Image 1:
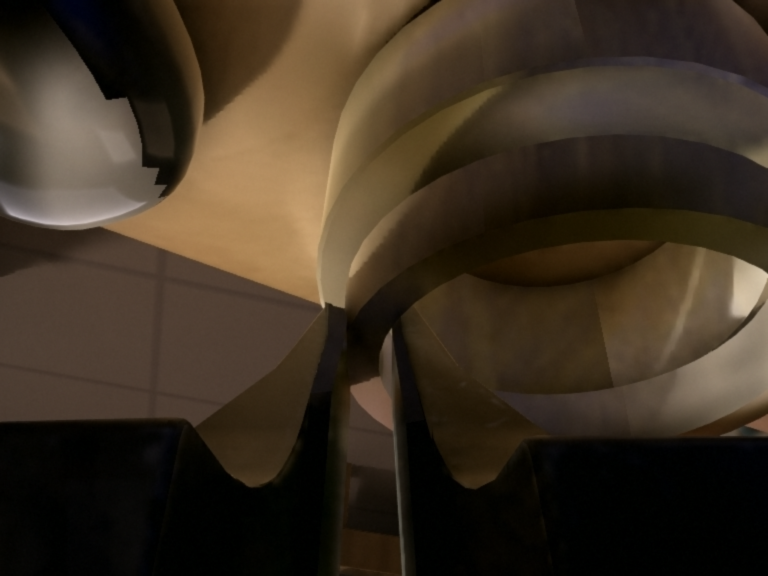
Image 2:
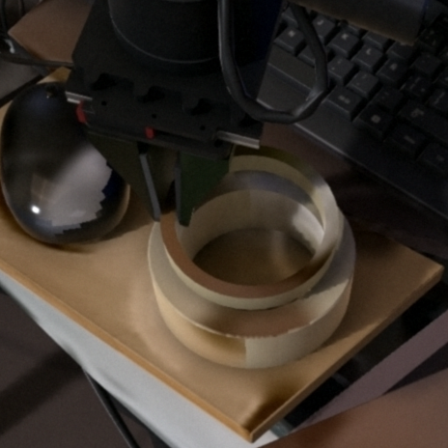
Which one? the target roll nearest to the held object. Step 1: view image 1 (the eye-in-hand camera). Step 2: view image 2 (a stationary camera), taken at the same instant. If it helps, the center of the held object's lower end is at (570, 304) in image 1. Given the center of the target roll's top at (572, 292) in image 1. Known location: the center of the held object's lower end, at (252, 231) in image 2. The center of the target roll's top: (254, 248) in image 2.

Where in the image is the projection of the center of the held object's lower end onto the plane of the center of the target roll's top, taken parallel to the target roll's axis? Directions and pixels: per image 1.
(565, 275)

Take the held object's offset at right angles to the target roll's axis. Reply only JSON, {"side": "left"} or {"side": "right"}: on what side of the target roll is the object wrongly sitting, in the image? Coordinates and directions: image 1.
{"side": "left"}

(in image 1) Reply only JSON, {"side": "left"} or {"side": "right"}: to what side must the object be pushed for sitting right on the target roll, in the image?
{"side": "right"}

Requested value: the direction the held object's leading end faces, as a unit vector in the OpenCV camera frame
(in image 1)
[0.02, -0.81, 0.59]

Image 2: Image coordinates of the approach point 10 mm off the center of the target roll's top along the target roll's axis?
(254, 237)

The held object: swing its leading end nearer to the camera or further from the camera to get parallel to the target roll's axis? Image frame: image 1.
Further

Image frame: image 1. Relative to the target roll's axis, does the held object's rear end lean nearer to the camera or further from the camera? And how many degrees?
7° further

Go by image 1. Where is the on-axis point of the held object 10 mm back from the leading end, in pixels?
(577, 346)

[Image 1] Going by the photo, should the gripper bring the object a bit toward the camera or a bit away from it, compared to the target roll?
A bit away from the camera, 6 mm.

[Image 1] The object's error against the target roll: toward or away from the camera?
Toward

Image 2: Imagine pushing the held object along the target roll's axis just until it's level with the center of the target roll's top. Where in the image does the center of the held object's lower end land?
(252, 239)

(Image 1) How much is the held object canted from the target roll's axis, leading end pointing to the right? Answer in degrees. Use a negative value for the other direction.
1

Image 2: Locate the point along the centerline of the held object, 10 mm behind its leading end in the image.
(251, 222)
